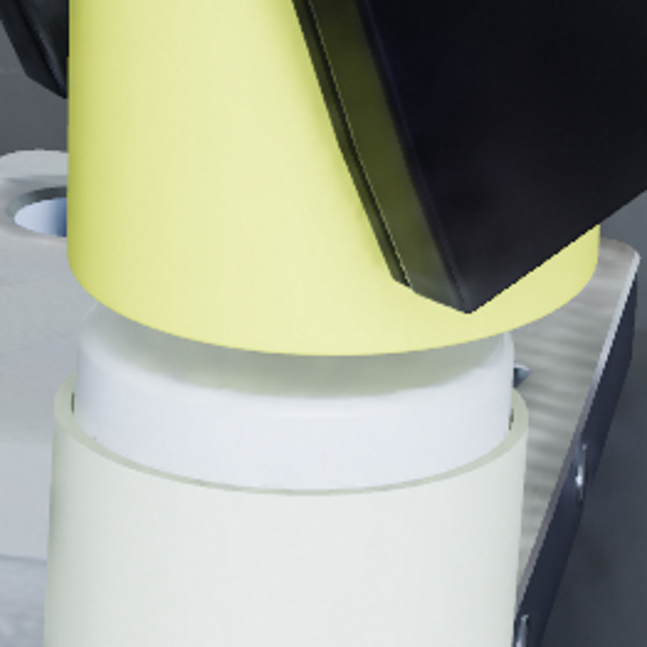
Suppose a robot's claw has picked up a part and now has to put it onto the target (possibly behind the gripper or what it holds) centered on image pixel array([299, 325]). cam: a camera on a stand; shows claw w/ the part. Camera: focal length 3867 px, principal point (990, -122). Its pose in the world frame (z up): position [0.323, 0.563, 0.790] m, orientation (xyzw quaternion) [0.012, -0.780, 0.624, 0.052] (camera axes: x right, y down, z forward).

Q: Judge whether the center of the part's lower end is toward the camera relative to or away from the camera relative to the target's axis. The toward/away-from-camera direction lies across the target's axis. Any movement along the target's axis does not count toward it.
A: away
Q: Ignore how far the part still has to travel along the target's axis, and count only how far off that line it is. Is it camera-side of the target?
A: No.
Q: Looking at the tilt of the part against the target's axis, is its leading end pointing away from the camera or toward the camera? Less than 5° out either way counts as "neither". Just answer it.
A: neither
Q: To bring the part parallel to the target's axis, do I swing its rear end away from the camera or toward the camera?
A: away
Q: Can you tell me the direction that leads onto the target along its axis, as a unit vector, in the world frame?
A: [0.00, 0.00, -1.00]
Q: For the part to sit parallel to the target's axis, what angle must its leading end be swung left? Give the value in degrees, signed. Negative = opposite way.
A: 2
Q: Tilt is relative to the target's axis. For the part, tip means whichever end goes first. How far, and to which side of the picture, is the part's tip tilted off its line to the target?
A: 2° to the right
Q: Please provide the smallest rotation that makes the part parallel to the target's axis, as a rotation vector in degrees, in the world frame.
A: [4, -2, 0]
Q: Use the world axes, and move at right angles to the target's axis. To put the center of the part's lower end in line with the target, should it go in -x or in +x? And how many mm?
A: 2 mm +x
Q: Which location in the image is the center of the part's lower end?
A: (335, 251)
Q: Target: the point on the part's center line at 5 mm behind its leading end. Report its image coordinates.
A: (337, 170)
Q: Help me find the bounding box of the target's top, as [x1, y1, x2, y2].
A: [76, 254, 516, 403]
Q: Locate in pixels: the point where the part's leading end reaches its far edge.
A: (339, 158)
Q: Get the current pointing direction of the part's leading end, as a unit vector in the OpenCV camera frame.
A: [-0.07, 0.96, 0.28]
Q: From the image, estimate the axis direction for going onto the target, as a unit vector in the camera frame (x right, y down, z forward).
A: [-0.10, 0.97, 0.22]
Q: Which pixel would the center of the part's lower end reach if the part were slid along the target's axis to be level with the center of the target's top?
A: (331, 312)
